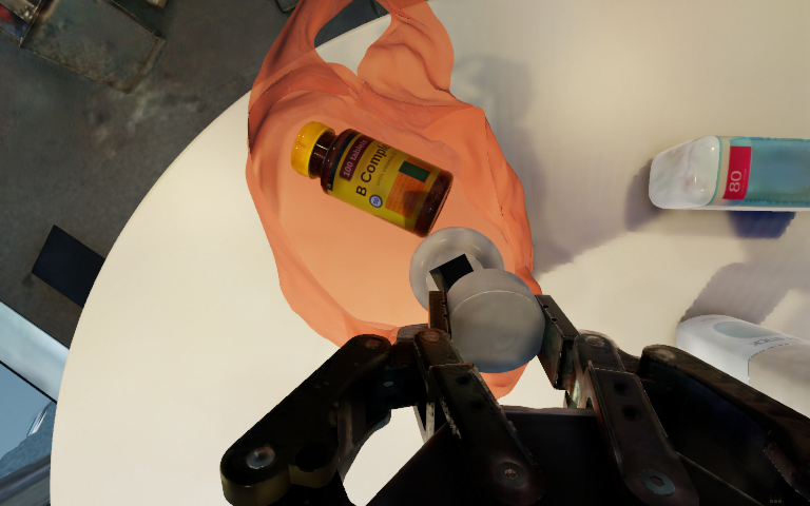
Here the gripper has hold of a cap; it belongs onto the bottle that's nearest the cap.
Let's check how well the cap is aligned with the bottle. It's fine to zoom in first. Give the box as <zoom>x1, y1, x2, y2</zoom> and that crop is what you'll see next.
<zoom>370, 220, 550, 400</zoom>
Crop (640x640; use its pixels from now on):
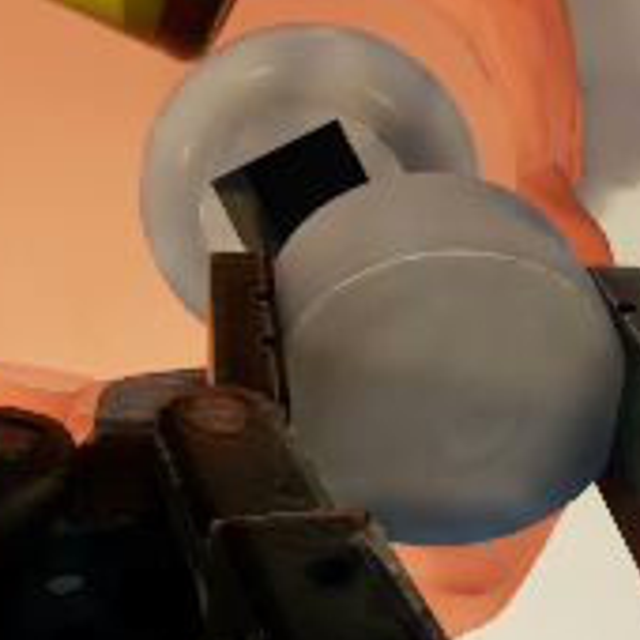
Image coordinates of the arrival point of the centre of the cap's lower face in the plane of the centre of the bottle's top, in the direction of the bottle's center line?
[403, 261]
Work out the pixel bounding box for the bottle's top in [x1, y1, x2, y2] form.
[200, 108, 412, 317]
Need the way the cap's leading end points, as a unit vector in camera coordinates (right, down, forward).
[0.05, -0.43, 0.90]
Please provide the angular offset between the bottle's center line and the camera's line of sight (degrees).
8°
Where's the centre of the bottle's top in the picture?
[305, 213]
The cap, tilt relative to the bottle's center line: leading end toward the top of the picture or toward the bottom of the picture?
up
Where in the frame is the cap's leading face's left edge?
[262, 314]
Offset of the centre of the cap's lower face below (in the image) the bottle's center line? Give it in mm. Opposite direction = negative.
6.9
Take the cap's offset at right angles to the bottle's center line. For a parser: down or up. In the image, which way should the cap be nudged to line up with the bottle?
up
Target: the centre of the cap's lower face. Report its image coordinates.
[421, 312]
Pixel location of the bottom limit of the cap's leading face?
[411, 439]
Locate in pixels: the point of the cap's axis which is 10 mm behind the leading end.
[433, 361]
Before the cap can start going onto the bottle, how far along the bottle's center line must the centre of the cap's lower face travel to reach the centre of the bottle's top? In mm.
Hard to tell from nearly end-on: about 31 to 53 mm. A side view would settle it.
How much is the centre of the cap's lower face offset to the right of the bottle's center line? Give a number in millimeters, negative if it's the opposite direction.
14.2
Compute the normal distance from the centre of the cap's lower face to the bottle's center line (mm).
15.8 mm
